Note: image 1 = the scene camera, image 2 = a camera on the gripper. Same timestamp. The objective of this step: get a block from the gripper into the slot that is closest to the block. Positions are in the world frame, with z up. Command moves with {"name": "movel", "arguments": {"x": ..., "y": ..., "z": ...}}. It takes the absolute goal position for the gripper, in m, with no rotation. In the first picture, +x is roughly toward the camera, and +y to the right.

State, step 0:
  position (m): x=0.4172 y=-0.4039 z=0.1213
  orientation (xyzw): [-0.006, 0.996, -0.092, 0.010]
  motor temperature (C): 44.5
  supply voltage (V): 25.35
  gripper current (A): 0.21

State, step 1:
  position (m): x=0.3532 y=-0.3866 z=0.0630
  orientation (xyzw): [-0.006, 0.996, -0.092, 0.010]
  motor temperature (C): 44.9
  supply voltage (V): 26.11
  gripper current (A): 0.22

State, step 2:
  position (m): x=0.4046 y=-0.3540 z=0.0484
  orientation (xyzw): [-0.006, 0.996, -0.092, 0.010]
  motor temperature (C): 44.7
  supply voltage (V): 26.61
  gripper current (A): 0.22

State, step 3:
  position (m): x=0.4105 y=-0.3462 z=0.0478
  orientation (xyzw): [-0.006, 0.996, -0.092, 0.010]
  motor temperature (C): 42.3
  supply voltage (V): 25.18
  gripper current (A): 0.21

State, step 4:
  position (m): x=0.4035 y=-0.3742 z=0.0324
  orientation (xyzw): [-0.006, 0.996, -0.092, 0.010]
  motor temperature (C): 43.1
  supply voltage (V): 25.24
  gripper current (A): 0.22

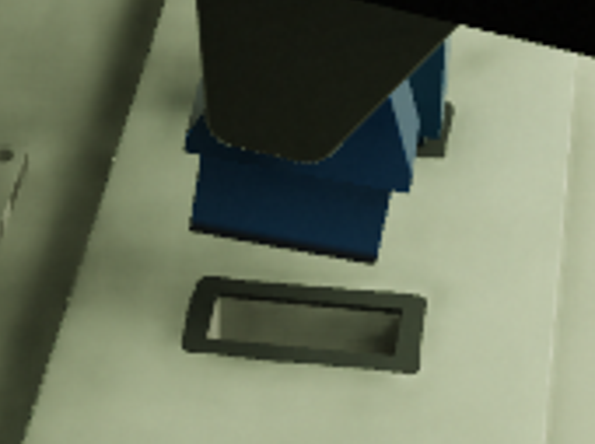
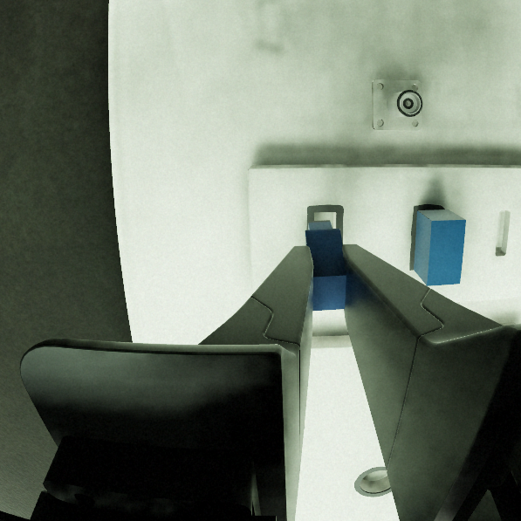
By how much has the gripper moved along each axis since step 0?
x=-0.0137 y=0.0297 z=-0.0889
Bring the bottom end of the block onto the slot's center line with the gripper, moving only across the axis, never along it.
{"name": "movel", "arguments": {"x": 0.4005, "y": -0.3726, "z": 0.0324}}
